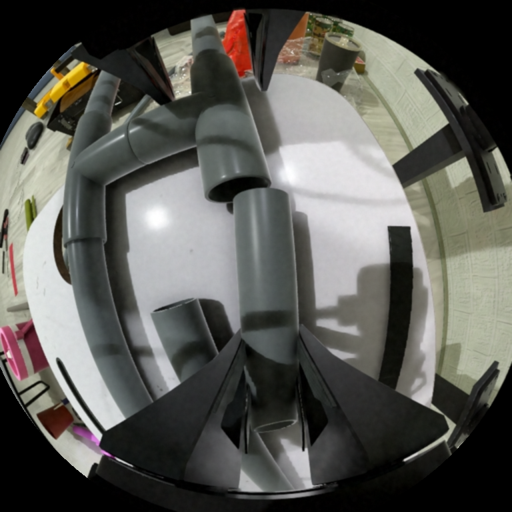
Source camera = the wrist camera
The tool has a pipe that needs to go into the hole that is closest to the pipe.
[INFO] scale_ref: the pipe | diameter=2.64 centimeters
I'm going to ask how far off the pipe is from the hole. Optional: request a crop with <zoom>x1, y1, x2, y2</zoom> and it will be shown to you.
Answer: <zoom>110, 110, 400, 400</zoom>
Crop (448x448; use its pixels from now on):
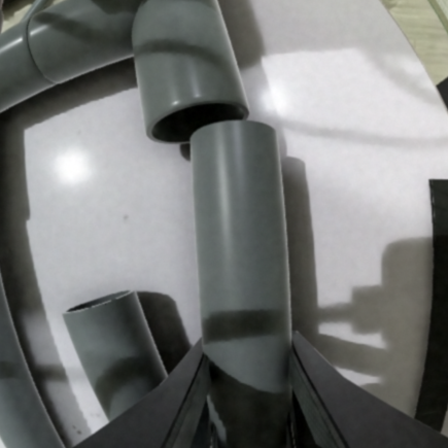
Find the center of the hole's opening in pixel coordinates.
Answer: (198, 124)
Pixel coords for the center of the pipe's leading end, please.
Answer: (233, 137)
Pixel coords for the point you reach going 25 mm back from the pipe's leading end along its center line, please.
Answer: (239, 219)
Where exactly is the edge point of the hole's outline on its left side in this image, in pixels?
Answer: (153, 135)
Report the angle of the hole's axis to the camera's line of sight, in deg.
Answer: 69
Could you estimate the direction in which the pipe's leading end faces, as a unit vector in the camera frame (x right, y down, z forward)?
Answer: [-0.06, -1.00, 0.07]
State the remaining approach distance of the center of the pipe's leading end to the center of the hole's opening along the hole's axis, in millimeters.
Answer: 5.8 mm
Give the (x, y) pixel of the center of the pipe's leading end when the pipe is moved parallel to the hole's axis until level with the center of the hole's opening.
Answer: (229, 120)
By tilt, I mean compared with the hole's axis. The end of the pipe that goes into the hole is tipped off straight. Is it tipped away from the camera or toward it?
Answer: away
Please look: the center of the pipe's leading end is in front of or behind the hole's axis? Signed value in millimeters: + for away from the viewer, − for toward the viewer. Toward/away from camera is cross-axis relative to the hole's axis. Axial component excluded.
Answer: 2.4
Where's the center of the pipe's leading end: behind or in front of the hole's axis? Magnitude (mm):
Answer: 2.4 mm behind
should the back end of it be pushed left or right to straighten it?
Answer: right
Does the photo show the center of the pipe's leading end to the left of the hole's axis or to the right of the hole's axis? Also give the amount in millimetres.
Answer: 9.6 mm right
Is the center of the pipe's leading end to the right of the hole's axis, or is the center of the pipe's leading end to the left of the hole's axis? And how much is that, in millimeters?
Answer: 9.6 mm right
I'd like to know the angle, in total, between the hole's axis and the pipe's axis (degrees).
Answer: 9
